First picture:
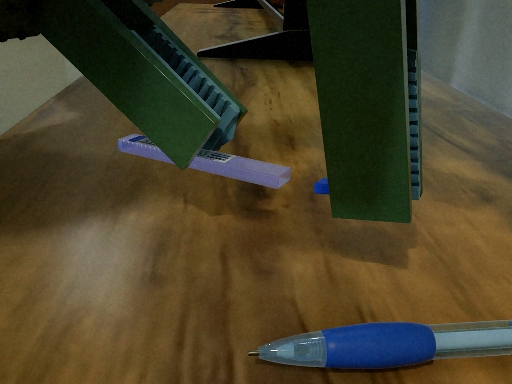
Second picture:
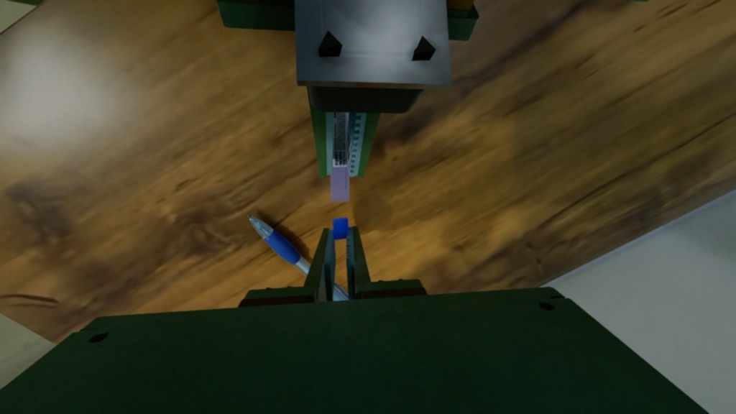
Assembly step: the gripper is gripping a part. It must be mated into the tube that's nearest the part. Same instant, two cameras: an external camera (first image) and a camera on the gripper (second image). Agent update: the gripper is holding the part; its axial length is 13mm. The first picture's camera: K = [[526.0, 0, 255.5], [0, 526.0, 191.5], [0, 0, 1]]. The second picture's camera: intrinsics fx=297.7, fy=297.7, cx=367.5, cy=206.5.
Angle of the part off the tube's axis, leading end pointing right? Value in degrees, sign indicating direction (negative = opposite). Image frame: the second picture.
-3

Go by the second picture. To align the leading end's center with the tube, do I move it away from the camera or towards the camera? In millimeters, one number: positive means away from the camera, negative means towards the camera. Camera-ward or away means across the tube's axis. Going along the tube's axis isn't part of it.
0

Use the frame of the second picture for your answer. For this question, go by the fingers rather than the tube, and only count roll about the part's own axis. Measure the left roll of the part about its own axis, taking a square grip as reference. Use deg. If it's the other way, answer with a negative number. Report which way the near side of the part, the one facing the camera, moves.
-10

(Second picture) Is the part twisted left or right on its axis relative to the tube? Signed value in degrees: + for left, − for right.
-5

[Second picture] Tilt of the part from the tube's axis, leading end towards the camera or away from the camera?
away

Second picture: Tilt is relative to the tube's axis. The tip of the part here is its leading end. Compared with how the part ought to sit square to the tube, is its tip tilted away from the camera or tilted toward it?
Away from the camera
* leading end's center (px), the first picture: (318, 185)
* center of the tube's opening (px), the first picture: (284, 178)
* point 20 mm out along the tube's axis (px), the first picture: (339, 190)
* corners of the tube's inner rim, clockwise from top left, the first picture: (278, 177), (290, 169), (290, 179), (278, 187)
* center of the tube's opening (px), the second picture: (339, 200)
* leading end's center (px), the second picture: (340, 218)
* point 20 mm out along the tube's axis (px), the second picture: (339, 229)
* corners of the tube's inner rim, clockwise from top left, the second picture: (331, 199), (347, 198), (348, 201), (331, 201)
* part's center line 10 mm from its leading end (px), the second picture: (340, 233)
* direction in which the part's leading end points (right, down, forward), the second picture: [-0.02, -0.95, -0.31]
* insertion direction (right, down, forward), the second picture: [0.04, -0.90, -0.44]
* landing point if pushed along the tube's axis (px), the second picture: (340, 200)
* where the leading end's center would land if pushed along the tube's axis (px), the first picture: (284, 177)
